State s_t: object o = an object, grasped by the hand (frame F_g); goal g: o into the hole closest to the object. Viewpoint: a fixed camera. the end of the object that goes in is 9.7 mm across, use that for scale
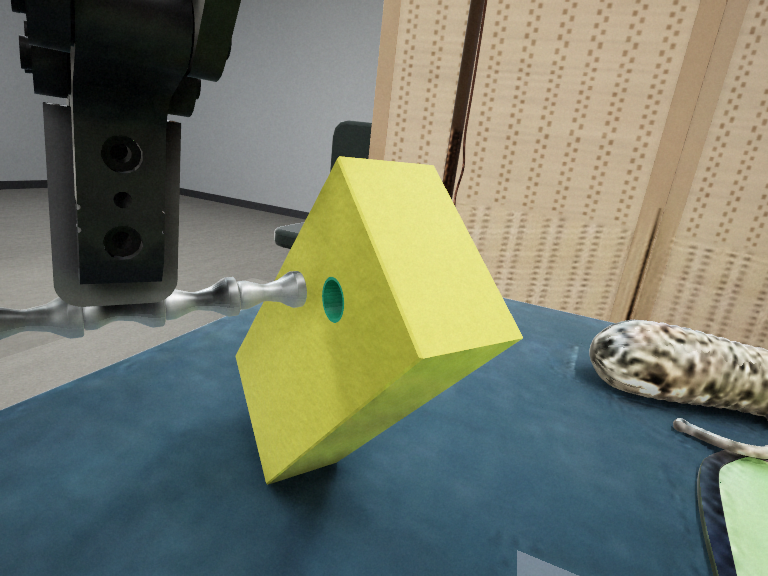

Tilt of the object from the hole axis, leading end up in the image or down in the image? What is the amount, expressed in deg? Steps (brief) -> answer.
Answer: Leading end at [300, 288]
50 mm back along its center line: [80, 312]
If it were straight, that would be at [80, 306]
The difference has a component of 5.9 px down in the image
At about 4.74 px/mm, that's 5.9 / 4.74 = 1.2 mm
Its back end leans asin(1.2 / 50) = 1° that way, so its leading end points up in the image
=> up, 1°
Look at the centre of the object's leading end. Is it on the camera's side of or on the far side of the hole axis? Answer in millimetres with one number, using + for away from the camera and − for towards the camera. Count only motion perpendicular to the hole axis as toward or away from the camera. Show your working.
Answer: Leading end at [300, 288], hole at [332, 299]
Gap along the axis ≈ 6.7 mm
Pushed straight in, it lands at [322, 286]
Its miss has a component of 9.0 px away from the camera
Scale that way ≈ 1.68 px/mm
Offset = 9.0 / 1.68 = 5.4 mm
=> 5.4
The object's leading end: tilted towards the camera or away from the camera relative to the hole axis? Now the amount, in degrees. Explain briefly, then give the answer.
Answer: If it were straight, the object would be seen about 66° from end-on
It's seen about 67° from end-on
Its back end leans 67 - 66 = 1° away from the camera, so its leading end points towards the camera
=> towards, 1°
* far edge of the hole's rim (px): [323, 300]
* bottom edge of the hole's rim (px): [334, 319]
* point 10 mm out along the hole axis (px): [298, 303]
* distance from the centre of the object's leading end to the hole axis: 6.5 mm
